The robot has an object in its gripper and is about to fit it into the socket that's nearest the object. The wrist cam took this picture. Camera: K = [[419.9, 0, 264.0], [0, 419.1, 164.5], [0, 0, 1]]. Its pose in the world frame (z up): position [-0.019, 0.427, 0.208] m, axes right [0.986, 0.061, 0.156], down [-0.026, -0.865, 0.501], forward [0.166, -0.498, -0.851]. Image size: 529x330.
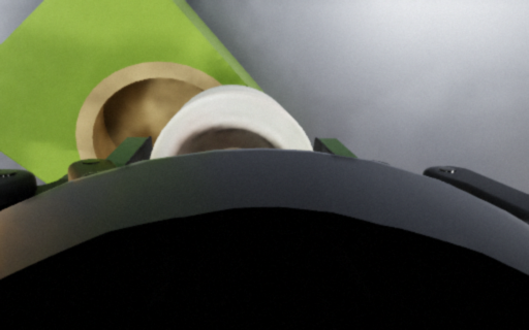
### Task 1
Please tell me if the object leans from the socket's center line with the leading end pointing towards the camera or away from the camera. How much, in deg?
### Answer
16° away

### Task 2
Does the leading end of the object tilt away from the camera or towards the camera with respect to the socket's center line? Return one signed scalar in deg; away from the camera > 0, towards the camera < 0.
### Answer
16

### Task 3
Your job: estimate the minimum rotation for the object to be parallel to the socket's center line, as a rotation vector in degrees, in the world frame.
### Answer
[15, 5, 0]

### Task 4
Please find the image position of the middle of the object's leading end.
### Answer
(232, 149)

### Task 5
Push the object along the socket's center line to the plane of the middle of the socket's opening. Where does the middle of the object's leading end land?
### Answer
(231, 140)

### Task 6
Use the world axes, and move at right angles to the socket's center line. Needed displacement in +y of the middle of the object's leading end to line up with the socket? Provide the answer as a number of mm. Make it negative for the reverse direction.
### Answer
-1.1

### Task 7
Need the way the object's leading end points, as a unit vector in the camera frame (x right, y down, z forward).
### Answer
[-0.08, -0.25, 0.96]

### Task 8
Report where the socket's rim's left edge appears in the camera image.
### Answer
(93, 147)

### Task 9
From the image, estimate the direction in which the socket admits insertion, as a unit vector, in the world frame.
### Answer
[0.00, 0.00, -1.00]

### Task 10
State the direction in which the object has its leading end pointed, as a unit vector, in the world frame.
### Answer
[0.09, -0.27, -0.96]

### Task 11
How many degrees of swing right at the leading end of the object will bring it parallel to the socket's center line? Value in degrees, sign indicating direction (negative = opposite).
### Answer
-5

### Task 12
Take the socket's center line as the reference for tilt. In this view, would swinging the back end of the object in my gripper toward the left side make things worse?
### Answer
Yes

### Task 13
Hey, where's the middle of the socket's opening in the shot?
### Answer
(165, 144)

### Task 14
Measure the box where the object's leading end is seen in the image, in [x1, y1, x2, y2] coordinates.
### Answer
[167, 84, 296, 210]

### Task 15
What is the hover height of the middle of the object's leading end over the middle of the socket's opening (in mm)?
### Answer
8.8
